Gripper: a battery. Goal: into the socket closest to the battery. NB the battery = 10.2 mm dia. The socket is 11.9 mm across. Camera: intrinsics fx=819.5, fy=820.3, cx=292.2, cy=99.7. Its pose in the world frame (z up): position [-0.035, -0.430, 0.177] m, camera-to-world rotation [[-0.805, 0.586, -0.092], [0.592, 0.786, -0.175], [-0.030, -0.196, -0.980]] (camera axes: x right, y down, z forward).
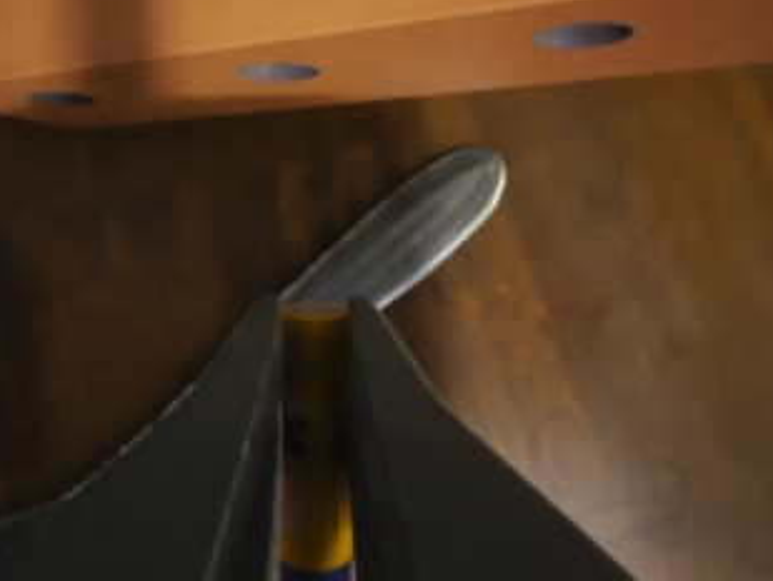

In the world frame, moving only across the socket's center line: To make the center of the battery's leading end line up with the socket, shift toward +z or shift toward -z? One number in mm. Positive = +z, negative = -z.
-5
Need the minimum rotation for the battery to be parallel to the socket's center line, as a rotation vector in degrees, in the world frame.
[8, -6, 0]
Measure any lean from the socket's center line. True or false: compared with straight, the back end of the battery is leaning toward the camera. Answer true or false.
false
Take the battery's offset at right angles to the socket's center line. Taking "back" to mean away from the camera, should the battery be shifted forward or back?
back
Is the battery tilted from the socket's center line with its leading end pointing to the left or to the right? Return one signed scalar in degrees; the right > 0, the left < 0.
0
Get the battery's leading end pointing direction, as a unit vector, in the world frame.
[-0.59, -0.79, 0.17]
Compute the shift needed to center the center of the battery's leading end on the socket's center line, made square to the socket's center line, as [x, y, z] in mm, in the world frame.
[4.2, -3.1, -5.4]
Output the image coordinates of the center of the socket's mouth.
(280, 72)
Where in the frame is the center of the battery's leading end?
(314, 308)
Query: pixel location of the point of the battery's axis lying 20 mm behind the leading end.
(314, 454)
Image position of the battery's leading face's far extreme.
(313, 300)
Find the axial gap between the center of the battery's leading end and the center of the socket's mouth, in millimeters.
35
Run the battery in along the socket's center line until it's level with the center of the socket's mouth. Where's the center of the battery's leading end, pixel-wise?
(314, 64)
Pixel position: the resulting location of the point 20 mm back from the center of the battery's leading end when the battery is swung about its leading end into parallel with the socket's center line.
(314, 462)
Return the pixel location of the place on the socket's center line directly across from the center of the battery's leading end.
(278, 306)
